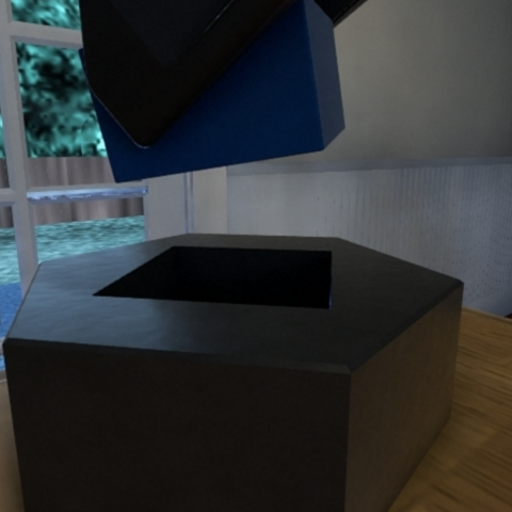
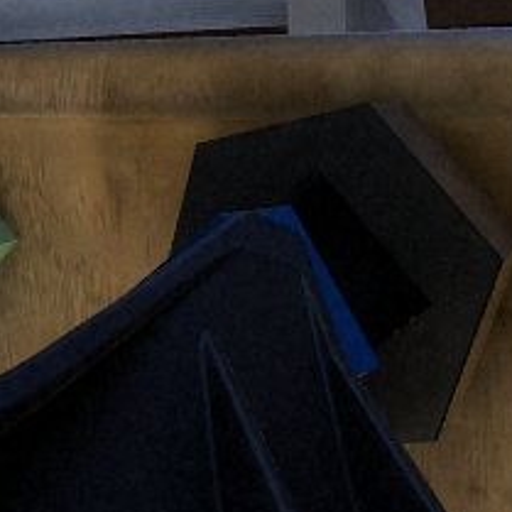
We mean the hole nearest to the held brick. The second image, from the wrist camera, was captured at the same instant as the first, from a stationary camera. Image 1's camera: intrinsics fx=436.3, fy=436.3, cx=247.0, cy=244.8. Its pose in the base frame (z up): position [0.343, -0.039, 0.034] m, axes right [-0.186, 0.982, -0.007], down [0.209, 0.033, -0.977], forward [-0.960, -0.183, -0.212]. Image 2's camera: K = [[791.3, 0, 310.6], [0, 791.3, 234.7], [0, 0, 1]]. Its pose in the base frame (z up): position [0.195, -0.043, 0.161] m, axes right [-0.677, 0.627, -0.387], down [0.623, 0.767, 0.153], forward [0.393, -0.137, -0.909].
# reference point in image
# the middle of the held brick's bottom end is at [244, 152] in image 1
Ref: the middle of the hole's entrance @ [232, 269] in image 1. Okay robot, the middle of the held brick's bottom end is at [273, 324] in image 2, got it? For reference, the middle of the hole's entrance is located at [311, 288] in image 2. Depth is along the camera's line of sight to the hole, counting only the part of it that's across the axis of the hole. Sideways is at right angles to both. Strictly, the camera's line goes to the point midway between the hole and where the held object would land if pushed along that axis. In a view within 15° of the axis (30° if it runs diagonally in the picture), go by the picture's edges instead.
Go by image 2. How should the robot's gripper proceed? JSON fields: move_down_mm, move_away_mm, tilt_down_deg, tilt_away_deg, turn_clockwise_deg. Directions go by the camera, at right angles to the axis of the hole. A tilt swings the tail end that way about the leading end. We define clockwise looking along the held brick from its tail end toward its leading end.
{"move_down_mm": -2.5, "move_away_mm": 0.1, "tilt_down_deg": 8, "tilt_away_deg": -8, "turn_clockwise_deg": -7}
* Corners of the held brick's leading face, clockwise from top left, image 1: [114, 184], [197, 153], [345, 128], [323, 151]
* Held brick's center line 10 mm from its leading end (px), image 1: [232, 92]
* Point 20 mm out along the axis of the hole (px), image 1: [230, 159]
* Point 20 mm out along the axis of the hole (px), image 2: [269, 311]
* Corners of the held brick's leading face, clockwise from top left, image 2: [183, 290], [292, 204], [380, 364], [256, 436]
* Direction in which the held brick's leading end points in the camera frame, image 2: [0.56, -0.10, 0.82]
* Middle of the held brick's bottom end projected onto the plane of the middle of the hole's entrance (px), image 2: [317, 298]
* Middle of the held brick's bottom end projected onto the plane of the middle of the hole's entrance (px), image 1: [244, 270]
